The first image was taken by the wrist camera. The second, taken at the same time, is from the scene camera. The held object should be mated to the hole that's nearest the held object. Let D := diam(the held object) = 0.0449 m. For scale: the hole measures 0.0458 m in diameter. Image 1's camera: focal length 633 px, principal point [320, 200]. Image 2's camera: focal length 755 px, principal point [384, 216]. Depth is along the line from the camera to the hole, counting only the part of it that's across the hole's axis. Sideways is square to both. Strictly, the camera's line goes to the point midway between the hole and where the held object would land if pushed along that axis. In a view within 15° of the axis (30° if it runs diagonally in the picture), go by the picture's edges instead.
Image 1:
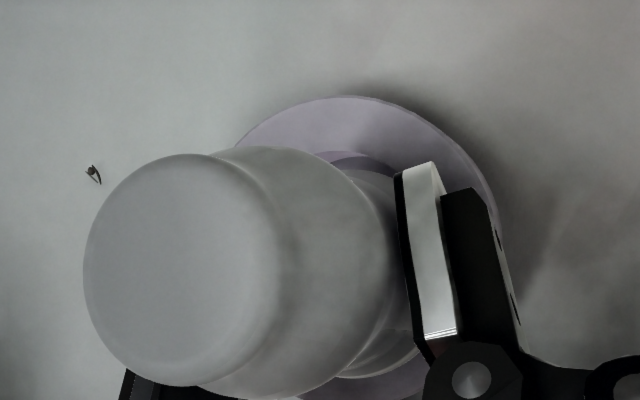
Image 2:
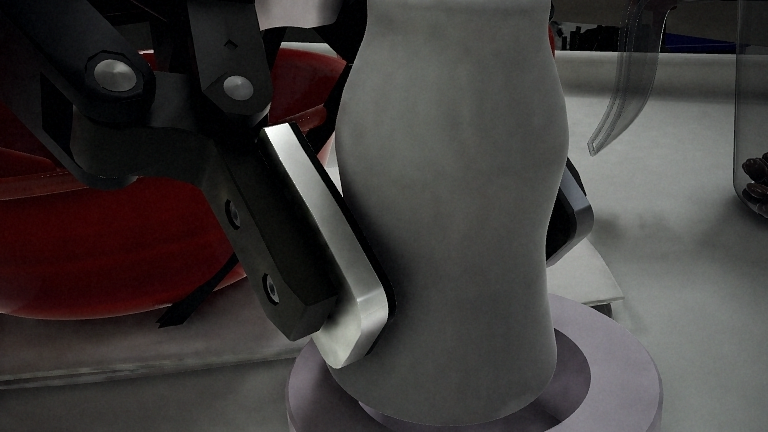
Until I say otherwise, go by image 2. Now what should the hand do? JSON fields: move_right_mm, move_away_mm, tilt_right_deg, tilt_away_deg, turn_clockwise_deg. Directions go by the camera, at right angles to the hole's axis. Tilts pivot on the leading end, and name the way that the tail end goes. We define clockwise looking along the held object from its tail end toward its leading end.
{"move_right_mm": 5.5, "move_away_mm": -2.0, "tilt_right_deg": -5, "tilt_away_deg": 5, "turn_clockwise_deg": 0}
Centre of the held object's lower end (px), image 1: [349, 271]
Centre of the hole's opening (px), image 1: [335, 251]
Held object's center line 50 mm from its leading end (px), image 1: [243, 269]
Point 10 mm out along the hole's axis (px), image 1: [322, 255]
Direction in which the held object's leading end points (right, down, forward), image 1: [0.35, 0.11, 0.93]
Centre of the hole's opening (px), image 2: [468, 367]
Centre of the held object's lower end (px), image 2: [438, 345]
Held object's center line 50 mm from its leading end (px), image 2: [452, 100]
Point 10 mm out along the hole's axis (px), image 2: [466, 322]
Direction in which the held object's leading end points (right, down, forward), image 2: [-0.01, 0.88, 0.47]
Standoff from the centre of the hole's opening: 4 mm
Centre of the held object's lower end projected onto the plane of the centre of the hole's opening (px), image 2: [439, 362]
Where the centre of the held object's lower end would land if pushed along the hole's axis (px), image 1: [354, 269]
